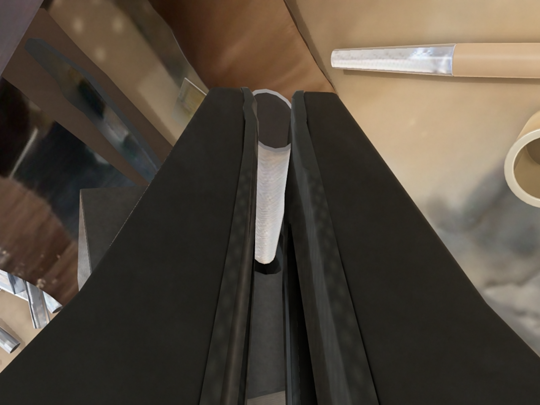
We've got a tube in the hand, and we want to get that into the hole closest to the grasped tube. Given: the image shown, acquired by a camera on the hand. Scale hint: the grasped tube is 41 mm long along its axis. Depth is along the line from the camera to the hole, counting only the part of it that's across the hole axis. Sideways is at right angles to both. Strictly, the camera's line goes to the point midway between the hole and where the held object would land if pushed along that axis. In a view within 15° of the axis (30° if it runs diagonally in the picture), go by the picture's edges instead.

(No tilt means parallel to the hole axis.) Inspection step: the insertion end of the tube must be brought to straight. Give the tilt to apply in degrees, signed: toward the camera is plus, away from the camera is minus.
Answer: 18°
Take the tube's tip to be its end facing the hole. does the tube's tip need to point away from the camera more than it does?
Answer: no
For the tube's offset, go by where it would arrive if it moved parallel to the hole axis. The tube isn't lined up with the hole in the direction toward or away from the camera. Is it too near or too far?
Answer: Too near
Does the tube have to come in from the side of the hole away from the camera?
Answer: No
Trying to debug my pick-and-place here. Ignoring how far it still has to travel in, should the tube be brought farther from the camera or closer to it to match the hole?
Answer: Farther
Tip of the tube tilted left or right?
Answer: Right
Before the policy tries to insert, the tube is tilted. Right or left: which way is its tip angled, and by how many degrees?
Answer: Right, 8 degrees
